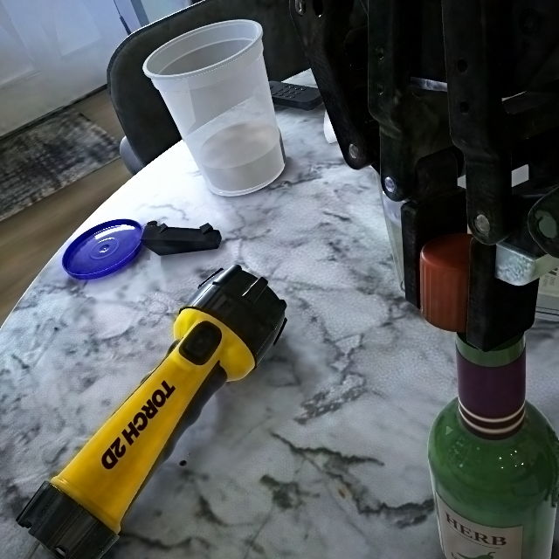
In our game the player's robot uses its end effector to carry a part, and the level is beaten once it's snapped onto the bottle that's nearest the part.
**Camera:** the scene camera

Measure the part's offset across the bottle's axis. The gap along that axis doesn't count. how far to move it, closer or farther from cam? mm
closer, 4.0 mm

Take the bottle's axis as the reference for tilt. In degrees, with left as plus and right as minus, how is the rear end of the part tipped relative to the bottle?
-3.8°

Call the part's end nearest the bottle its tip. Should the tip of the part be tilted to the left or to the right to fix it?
The tip should be tilted to the right.

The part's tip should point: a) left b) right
b

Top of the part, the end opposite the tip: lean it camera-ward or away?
Camera-ward

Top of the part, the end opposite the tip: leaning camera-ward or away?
Away

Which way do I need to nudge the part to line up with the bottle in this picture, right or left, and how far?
Right, 8.8 mm

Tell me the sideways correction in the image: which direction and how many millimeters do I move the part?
Right, 8.8 mm

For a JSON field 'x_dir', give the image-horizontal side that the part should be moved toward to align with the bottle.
right
